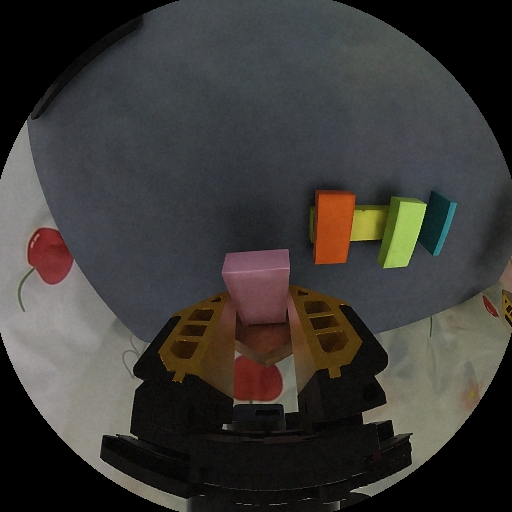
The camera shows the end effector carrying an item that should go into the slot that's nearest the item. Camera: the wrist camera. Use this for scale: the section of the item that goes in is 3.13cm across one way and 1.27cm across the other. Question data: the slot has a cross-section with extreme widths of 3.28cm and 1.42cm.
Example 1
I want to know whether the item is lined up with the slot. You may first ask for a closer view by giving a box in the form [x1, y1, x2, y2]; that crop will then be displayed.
[180, 210, 330, 360]
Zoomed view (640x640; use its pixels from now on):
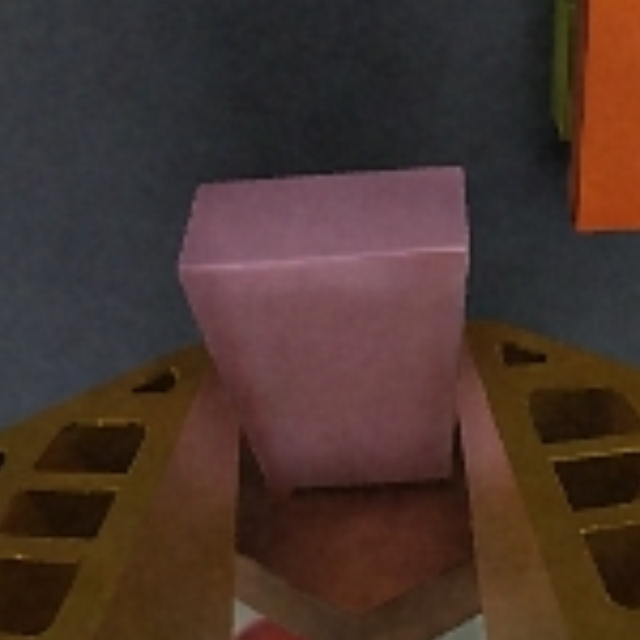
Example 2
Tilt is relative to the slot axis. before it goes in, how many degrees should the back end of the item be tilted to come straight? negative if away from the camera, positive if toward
-11°
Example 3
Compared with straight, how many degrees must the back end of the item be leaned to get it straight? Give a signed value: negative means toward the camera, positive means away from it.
+11°
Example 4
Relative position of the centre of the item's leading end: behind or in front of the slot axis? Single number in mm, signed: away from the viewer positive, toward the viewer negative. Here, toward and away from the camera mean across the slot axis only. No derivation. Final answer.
0
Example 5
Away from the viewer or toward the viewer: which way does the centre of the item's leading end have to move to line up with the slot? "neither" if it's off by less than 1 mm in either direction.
neither
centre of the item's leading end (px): [360, 454]
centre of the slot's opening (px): [363, 461]
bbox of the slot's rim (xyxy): [265, 424, 459, 496]
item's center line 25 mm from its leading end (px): [350, 384]
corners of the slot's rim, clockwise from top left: [273, 431], [455, 424], [459, 491], [265, 496]
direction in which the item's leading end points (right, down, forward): [0.10, 0.68, 0.73]
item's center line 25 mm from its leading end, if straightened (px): [345, 358]
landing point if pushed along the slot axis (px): [361, 460]
